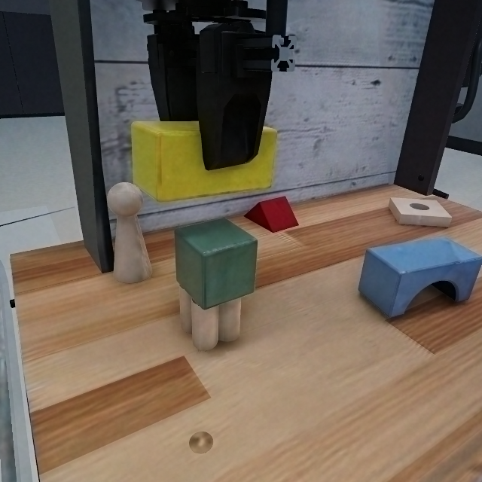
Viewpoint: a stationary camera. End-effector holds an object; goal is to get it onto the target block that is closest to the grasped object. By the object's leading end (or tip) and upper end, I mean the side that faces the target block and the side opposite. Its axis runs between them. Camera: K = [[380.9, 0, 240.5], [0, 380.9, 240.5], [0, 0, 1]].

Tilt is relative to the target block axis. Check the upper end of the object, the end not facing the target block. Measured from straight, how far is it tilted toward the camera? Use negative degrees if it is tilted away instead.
-2°
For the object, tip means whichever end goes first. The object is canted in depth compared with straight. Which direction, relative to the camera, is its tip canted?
Toward the camera
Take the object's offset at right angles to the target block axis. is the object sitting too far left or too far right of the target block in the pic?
too far left
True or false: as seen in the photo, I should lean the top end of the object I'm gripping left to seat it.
True
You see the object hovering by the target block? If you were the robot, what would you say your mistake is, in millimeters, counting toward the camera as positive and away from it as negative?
-19.3 mm
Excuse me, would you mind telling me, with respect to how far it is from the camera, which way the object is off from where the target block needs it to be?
Too far from the camera
